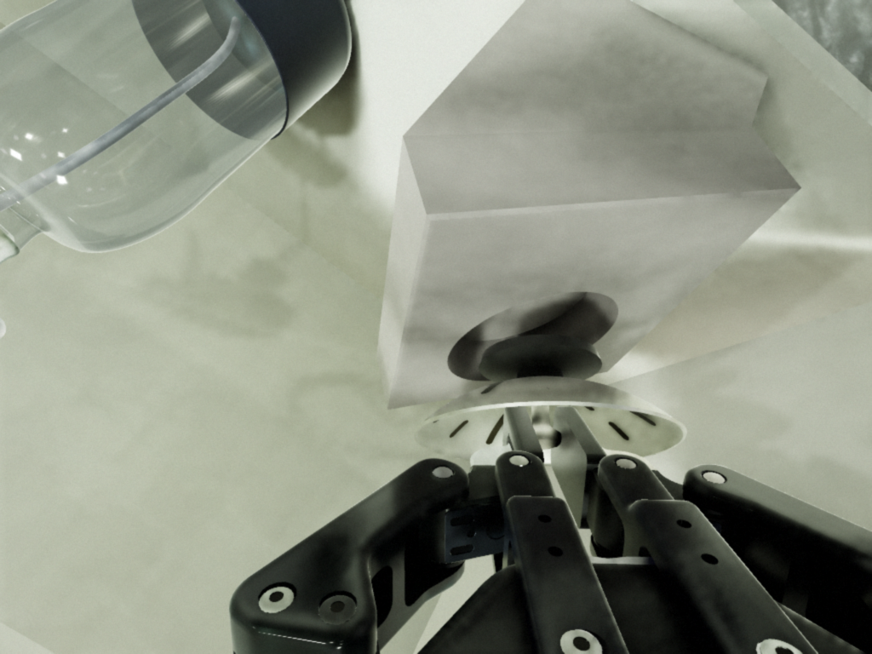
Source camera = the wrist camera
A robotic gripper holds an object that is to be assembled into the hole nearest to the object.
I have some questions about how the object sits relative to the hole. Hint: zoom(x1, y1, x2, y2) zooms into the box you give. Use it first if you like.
zoom(410, 250, 700, 540)
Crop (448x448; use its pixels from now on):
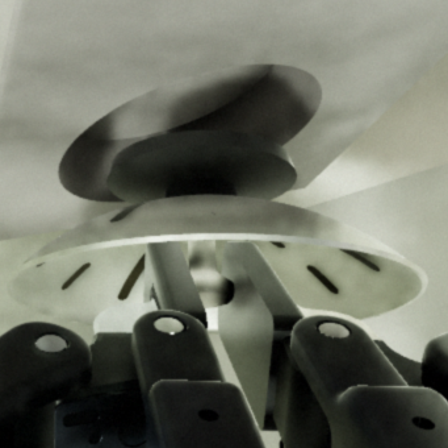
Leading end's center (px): (198, 166)
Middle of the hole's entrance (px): (188, 142)
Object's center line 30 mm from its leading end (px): (206, 299)
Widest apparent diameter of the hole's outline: 276 px
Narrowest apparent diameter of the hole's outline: 107 px
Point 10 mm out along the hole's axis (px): (203, 180)
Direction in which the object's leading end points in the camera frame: [0.04, -0.90, 0.43]
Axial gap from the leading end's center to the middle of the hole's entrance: 6.9 mm
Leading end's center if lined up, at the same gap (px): (198, 168)
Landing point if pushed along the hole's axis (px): (188, 140)
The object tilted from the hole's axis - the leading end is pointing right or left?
Right
